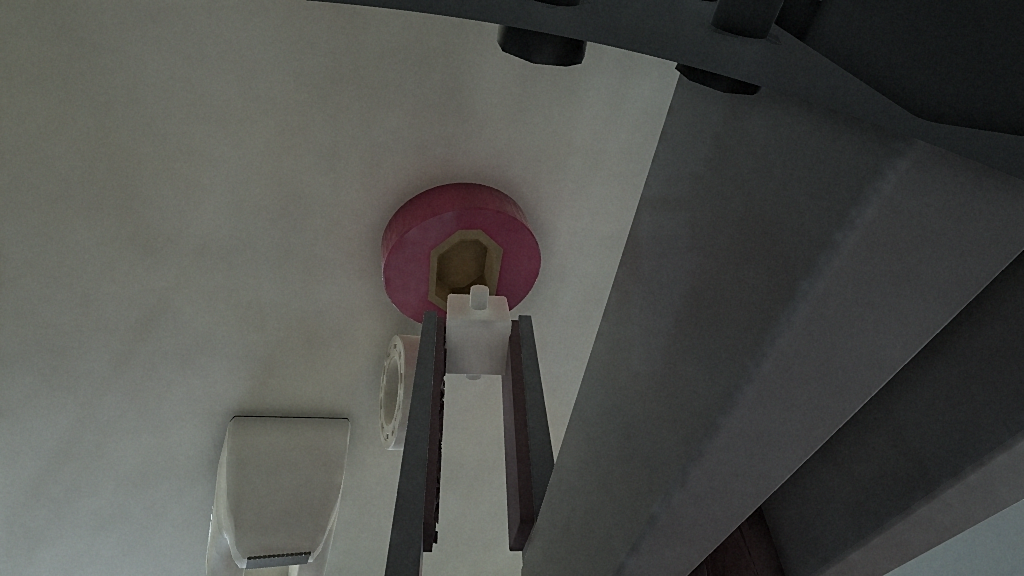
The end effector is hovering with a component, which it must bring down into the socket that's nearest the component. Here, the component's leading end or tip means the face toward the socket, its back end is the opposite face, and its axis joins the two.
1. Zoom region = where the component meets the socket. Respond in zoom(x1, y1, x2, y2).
zoom(340, 190, 570, 420)
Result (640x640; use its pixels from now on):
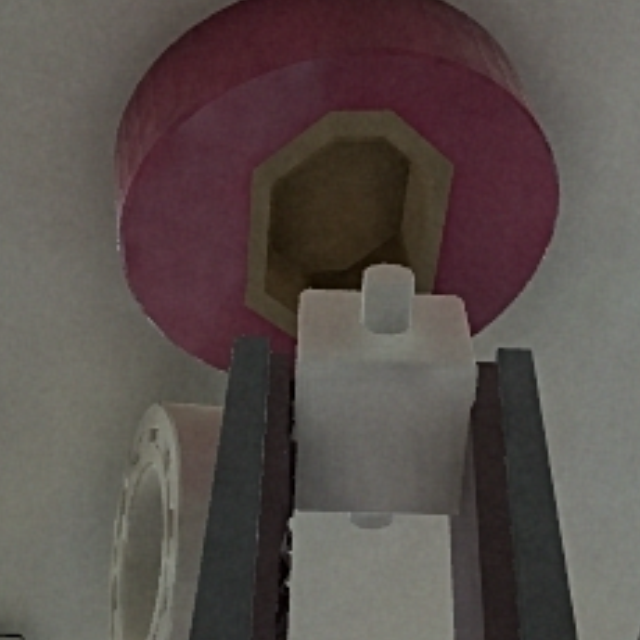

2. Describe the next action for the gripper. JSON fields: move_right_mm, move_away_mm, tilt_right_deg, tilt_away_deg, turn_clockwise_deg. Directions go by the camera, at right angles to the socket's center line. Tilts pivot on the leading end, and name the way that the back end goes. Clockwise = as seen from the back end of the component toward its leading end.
{"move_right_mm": 0.1, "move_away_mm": -0.1, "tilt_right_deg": 5, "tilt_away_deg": 21, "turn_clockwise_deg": 0}

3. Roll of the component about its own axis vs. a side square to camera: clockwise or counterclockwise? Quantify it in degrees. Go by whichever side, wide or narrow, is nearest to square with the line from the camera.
7° clockwise

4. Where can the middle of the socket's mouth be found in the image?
[347, 236]

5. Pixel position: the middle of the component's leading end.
[377, 361]

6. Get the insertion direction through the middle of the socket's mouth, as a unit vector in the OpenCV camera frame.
[-0.23, -0.67, 0.71]

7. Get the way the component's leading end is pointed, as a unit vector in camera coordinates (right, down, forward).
[-0.10, -0.39, 0.91]

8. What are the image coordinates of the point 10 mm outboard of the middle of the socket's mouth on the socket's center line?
[361, 294]

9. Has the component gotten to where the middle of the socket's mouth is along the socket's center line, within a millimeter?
no

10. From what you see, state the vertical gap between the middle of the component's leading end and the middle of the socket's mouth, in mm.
20.4

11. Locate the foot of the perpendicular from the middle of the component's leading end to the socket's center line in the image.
[378, 360]

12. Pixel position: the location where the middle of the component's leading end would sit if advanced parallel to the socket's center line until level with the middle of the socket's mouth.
[346, 237]
